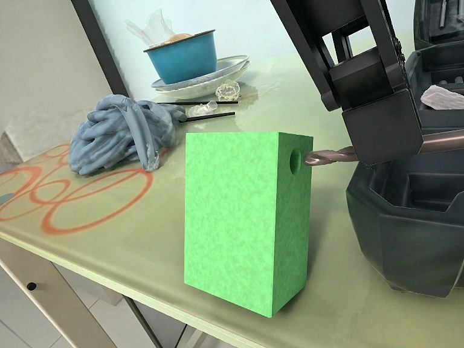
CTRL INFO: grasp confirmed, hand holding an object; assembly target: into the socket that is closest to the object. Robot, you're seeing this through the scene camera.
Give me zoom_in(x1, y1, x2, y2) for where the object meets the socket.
zoom_in(280, 110, 380, 210)
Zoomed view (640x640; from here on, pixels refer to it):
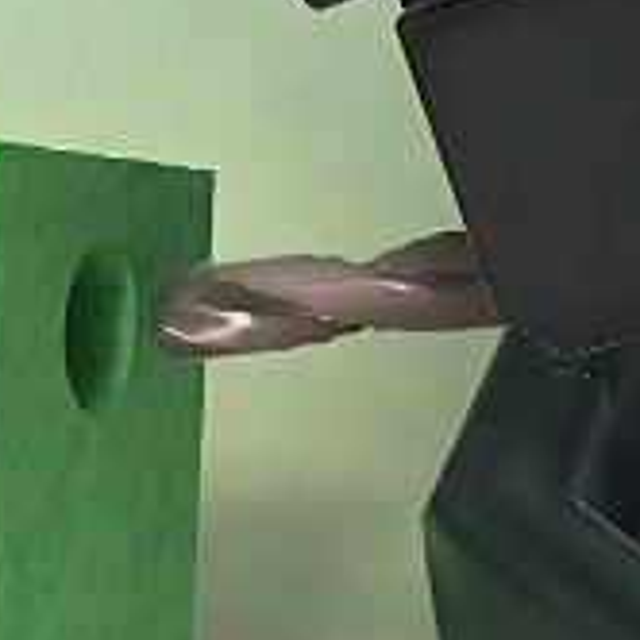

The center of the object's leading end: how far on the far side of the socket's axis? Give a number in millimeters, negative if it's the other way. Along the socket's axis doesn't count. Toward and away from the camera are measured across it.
1

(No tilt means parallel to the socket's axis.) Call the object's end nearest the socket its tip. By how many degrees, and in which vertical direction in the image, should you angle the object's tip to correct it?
10° up

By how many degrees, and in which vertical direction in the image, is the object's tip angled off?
10° down

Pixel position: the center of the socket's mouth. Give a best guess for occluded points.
x=101, y=327

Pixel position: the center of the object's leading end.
x=145, y=321

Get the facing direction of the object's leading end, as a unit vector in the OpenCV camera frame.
[-0.83, 0.10, 0.55]

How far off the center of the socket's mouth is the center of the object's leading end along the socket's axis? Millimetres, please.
3 mm

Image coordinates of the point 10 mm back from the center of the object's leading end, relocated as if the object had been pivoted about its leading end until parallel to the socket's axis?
x=313, y=328

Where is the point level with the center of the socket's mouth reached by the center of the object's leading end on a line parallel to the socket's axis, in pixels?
x=106, y=319

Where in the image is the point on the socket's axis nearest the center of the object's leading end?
x=140, y=328
